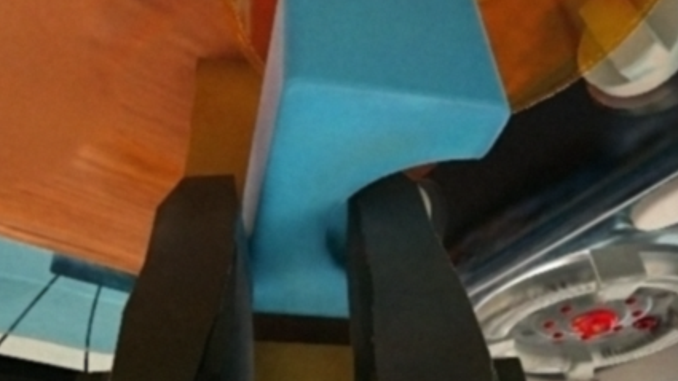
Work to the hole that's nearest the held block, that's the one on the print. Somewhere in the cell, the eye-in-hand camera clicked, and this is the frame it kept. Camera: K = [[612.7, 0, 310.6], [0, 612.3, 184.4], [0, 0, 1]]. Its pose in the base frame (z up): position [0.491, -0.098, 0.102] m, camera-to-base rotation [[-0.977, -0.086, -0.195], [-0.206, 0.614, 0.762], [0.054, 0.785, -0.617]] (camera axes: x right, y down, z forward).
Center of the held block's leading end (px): (309, 257)
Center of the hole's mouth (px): (300, 277)
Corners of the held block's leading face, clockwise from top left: (243, 197), (369, 209), (381, 322), (237, 312)
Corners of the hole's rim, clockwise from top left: (229, 213), (365, 225), (379, 347), (222, 339)
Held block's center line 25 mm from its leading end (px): (333, 189)
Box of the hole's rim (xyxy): [222, 213, 379, 347]
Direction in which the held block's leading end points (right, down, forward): [-0.19, 0.61, 0.77]
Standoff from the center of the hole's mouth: 3 mm
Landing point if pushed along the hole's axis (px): (306, 264)
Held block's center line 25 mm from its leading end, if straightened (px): (335, 189)
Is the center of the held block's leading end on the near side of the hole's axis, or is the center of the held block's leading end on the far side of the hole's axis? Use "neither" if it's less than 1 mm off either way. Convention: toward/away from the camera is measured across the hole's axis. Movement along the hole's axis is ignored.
Far side
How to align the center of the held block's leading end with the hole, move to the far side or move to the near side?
Near side
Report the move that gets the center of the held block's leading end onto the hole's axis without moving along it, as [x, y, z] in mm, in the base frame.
[1.4, 0.0, 3.2]
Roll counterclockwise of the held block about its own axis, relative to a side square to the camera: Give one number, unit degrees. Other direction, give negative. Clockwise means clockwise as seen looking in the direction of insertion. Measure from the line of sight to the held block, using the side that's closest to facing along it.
18
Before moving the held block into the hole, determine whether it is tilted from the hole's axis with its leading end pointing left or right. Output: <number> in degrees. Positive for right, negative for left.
1
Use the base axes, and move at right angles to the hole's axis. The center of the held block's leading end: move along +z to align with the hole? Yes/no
Yes
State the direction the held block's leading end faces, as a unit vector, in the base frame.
[-0.02, 1.00, -0.01]
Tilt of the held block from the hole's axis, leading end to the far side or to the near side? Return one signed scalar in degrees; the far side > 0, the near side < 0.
1
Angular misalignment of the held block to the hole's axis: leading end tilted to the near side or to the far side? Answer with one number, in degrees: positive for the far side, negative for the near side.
1
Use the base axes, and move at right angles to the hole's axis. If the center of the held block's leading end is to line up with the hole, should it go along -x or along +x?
+x
